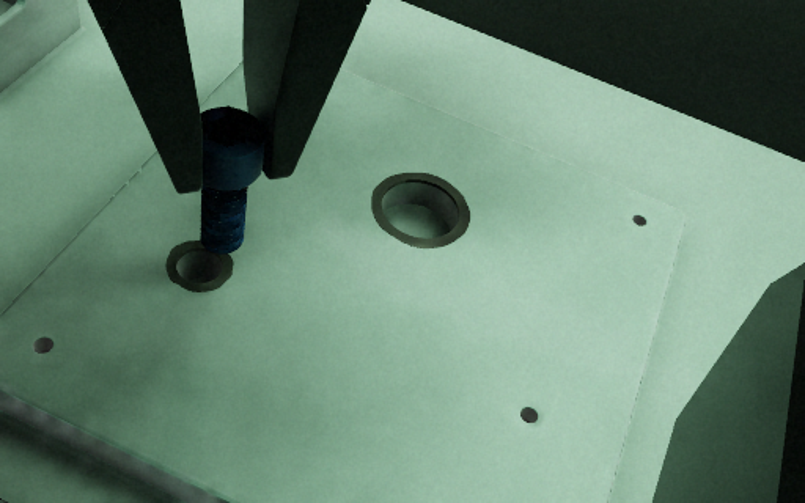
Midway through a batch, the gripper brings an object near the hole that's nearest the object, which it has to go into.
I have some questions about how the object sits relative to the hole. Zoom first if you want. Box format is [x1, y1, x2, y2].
[90, 70, 330, 310]
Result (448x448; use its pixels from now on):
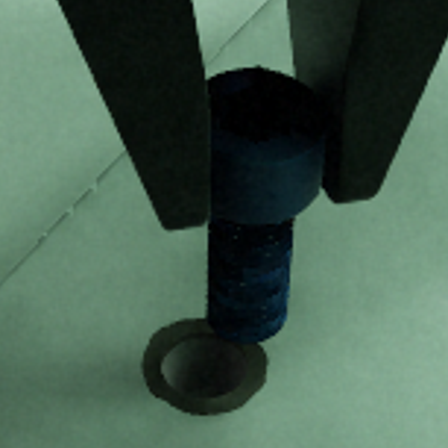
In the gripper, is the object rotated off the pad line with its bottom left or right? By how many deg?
0.0°
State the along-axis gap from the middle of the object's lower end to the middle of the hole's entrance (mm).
8.3 mm
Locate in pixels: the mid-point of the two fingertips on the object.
(264,185)
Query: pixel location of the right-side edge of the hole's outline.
(248,365)
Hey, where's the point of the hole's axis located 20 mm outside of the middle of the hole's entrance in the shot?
(205,232)
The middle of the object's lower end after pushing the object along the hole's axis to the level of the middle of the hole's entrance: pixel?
(245,368)
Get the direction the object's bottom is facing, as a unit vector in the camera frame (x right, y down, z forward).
[-0.18, 0.63, 0.76]
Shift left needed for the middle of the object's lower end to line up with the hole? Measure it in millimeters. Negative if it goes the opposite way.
4.1
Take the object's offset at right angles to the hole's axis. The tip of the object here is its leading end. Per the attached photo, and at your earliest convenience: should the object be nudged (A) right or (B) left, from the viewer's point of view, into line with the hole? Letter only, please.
B
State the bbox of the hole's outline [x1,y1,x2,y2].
[161, 332, 247, 398]
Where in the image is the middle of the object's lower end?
(246,316)
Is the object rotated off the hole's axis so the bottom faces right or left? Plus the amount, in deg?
Left, 0.5°
